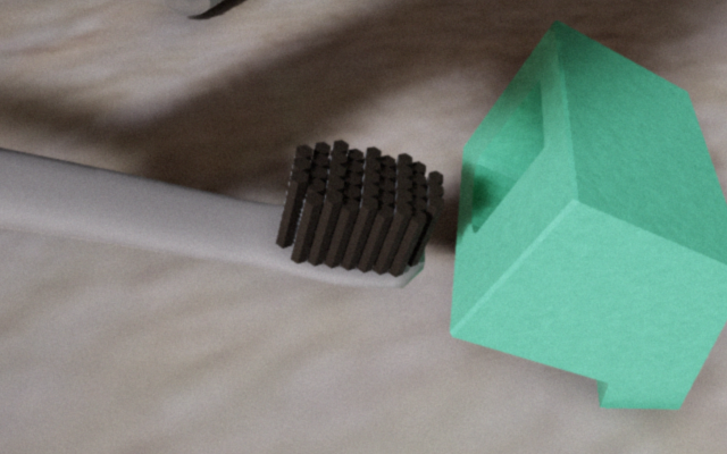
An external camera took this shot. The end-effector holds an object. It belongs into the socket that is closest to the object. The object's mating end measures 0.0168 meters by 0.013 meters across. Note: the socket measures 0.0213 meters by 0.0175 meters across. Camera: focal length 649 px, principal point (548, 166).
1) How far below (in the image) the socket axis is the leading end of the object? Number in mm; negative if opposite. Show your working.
Leading end at (435, 230), socket at (505, 157)
Gap along the axis ≈ 6.6 mm
Pushed straight in, it lands at (476, 244)
Its miss has a component of 91.7 px down in the image
Scale that way ≈ 6.6 px/mm
Offset = 91.7 / 6.6 = 13.9 mm
Answer: +13.9
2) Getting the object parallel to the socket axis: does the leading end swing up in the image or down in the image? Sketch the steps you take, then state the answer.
Leading end at (435, 230)
30 mm back along its center line: (208, 192)
If it were straight, that would be at (220, 151)
The difference has a component of 43.6 px down in the image
At about 7.95 px/mm, that's 43.6 / 7.95 = 5.5 mm
Its tail end leans asin(5.5 / 30) = 11° that way, so its leading end points up in the image
Answer: Down
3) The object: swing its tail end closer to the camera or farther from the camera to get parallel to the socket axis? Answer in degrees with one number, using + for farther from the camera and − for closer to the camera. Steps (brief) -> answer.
If it were straight, the object would be seen about 74° from end-on
It's seen about 77° from end-on
Its tail end leans 77 - 74 = 3° farther from the camera, so its leading end points closer to the camera
Answer: -3
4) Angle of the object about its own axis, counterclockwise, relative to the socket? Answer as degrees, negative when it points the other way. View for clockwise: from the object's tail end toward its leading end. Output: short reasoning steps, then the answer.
Across its leading end, its midline runs from (435, 210) to (436, 251)
Matched to the socket, that would run from (435, 209) to (435, 251)
So it's rolled about 2° counterclockwise
Answer: +2
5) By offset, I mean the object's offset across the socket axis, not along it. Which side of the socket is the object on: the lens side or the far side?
the lens side
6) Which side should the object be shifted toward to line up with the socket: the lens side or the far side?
the far side
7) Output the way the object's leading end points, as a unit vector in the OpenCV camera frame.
[0.91, 0.20, 0.37]
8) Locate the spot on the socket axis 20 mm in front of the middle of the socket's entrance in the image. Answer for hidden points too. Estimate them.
(383, 104)
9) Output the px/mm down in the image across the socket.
6.5
